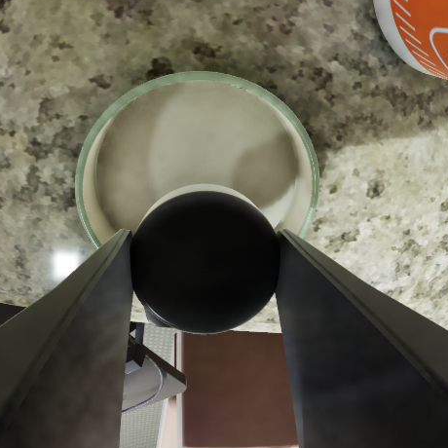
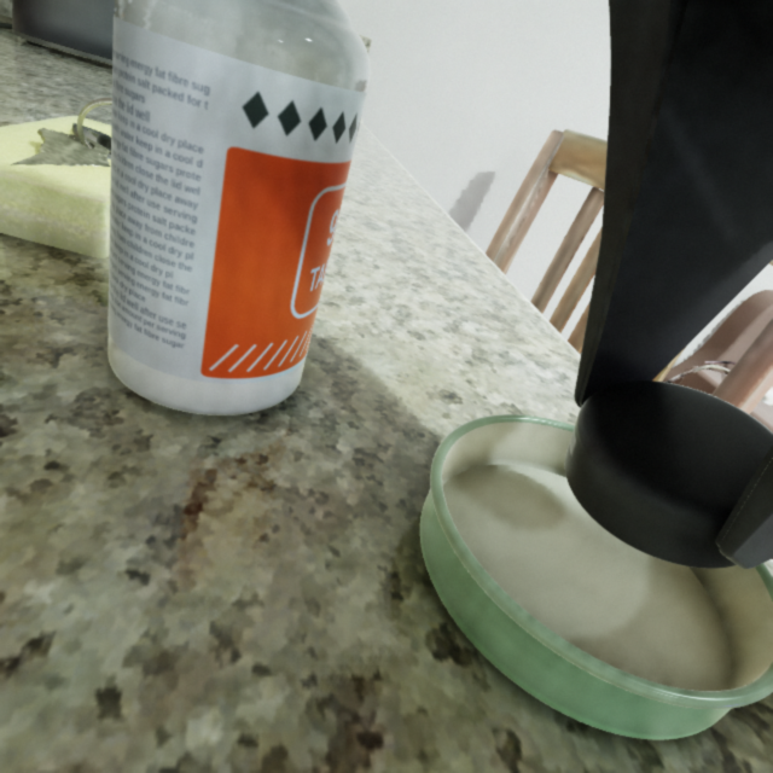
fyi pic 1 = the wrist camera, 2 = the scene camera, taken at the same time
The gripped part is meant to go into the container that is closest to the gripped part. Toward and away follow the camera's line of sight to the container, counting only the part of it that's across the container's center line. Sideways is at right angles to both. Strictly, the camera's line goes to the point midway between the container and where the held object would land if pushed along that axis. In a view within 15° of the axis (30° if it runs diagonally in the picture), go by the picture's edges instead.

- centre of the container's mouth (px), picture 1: (198,201)
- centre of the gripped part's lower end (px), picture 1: (204,251)
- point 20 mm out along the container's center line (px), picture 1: (202,237)
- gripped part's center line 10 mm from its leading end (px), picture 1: (205,265)
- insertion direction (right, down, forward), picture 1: [-0.06, -0.56, 0.82]
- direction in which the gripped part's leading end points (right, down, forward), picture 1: [-0.04, -0.35, 0.93]
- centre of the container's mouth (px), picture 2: (603,520)
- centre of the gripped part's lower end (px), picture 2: (661,487)
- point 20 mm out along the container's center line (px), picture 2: (653,444)
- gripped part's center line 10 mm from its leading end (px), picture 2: (679,452)
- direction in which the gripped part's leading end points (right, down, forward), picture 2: [-0.05, 0.80, 0.60]
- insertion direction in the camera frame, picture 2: [-0.27, 0.83, 0.49]
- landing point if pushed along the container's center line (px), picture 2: (643,512)
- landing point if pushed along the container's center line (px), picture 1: (202,238)
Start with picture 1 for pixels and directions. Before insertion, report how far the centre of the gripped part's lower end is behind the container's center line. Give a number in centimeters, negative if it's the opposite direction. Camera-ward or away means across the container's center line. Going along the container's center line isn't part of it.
1.3
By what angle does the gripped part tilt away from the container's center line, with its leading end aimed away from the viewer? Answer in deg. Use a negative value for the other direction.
14
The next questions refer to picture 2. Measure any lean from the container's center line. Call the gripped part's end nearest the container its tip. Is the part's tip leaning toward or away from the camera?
It's leaning away from the camera.
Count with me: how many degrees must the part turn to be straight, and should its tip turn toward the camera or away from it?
13 degrees, toward the camera.
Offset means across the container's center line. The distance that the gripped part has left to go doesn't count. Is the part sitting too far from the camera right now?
Yes
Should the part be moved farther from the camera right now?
No
